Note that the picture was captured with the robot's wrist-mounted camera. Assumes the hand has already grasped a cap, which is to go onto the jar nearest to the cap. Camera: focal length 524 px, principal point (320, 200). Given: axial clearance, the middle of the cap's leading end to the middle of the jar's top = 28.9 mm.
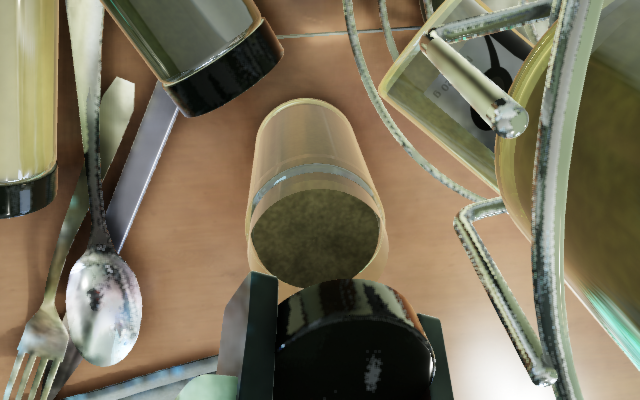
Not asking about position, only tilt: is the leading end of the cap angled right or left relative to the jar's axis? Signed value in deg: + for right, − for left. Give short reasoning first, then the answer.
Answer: Leading end at (337, 345)
10 mm back along its center line: (345, 374)
If it were straight, that would be at (341, 373)
The difference has a component of 4.2 px right
At about 4.1 px/mm, that's 4.2 / 4.1 = 1.0 mm
Its back end leans asin(1.0 / 10) = 6° that way, so its leading end points left
So: -6
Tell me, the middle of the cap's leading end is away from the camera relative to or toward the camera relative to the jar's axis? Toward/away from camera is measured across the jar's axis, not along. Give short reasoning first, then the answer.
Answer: Leading end at (337, 345), jar at (316, 237)
Gap along the axis ≈ 28.9 mm
Pushed straight on, it lands at (328, 281)
Its miss has a component of 45.4 px away from the camera
Scale that way ≈ 2.8 px/mm
Offset = 45.4 / 2.8 = 16.2 mm
So: Away
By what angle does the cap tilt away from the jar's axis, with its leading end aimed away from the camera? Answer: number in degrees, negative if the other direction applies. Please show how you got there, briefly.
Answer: If it were straight, the cap would be seen about 42° from end-on
It's seen about 47° from end-on
Its back end leans 47 - 42 = 5° away from the camera, so its leading end points toward the camera
So: -5
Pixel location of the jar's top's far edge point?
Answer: (323, 289)
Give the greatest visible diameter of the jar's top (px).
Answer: 126
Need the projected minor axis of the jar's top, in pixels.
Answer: 109
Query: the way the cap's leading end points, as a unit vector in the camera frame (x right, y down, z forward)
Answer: [-0.18, -0.49, 0.85]
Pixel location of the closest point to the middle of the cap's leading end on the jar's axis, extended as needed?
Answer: (323, 295)
